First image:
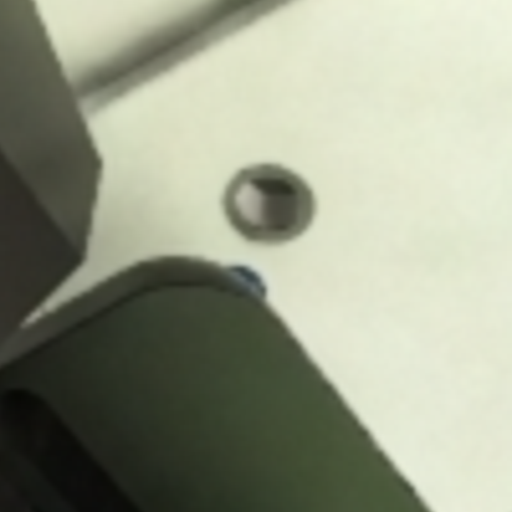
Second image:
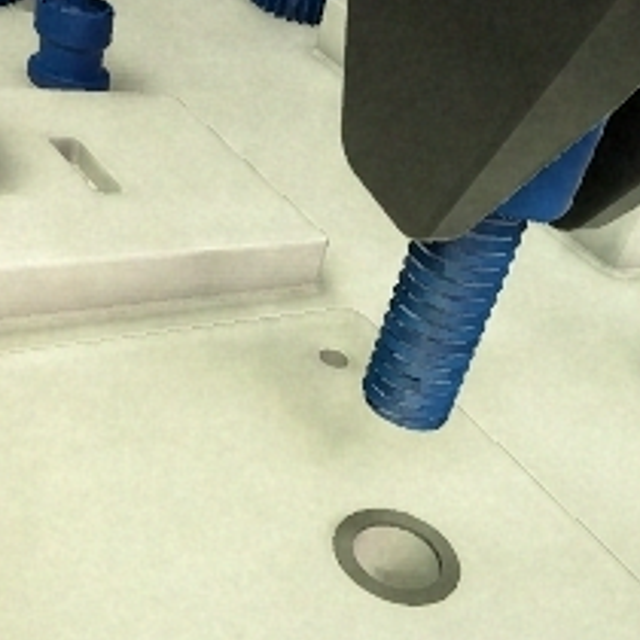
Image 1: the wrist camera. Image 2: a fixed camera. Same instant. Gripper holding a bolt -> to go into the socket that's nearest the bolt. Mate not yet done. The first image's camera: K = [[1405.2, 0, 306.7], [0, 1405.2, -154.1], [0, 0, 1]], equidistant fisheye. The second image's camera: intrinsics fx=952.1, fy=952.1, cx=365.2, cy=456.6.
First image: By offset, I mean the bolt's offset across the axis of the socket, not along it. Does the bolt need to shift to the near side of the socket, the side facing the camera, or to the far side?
near
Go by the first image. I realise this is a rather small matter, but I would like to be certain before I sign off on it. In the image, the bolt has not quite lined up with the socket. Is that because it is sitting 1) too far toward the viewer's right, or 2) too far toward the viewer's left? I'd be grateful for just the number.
2
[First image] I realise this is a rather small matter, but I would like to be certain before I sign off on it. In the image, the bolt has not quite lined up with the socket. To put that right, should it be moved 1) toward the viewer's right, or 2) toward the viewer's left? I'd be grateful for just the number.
1
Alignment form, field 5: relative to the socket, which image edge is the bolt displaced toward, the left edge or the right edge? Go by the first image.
Left edge
